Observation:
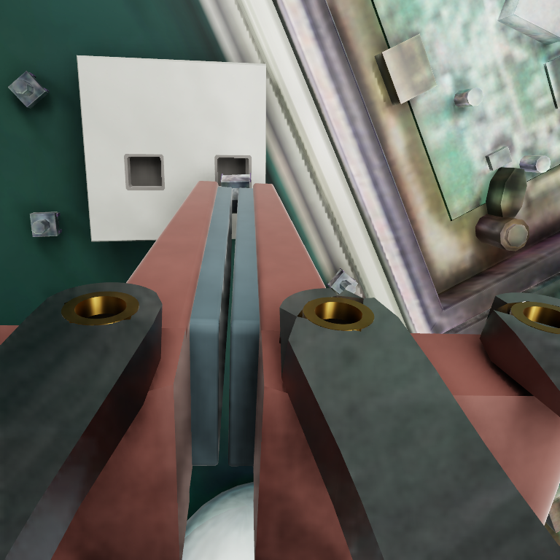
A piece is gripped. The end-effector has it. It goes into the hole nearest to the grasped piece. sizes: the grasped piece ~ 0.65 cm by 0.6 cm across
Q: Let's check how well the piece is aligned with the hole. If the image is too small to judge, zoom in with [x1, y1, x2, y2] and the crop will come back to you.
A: [170, 120, 270, 220]
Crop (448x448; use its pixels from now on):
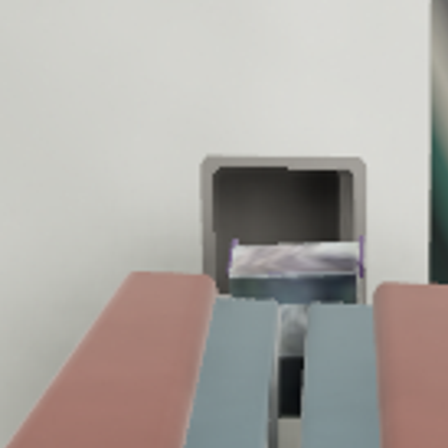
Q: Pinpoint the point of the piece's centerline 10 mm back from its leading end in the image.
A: [292, 381]
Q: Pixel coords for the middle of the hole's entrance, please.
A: [284, 235]
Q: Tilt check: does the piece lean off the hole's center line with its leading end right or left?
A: Right
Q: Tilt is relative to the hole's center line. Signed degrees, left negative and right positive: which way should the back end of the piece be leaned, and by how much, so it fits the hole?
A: +9°
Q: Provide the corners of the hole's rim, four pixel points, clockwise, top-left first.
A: [213, 167], [354, 169], [354, 302], [215, 302]
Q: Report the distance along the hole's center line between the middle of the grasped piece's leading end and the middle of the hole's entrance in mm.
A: Can't tell exactly from nearly end-on: about 0 to 12 mm. A side view would settle it.
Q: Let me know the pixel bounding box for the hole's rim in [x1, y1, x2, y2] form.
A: [213, 167, 354, 302]
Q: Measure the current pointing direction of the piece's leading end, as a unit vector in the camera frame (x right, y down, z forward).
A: [-0.02, -0.59, 0.81]
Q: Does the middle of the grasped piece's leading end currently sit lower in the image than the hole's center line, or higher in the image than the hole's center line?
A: Lower
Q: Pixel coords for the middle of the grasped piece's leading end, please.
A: [302, 287]
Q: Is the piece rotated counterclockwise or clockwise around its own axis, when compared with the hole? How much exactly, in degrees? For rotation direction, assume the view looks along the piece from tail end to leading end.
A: Counterclockwise, 4°
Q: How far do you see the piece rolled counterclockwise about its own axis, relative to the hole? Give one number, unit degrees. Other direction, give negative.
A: 4
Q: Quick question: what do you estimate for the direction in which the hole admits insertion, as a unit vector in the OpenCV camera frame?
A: [-0.19, -0.24, 0.95]
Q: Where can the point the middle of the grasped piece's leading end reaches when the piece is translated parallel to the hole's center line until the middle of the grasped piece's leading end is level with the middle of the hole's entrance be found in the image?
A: [286, 278]
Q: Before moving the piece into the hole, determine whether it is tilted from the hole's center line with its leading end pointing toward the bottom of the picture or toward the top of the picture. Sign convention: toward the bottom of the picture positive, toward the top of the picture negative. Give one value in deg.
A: -22
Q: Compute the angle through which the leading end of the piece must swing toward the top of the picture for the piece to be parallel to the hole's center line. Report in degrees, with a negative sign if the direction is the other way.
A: -22
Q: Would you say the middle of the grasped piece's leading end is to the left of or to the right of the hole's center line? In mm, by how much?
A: 0.0 mm
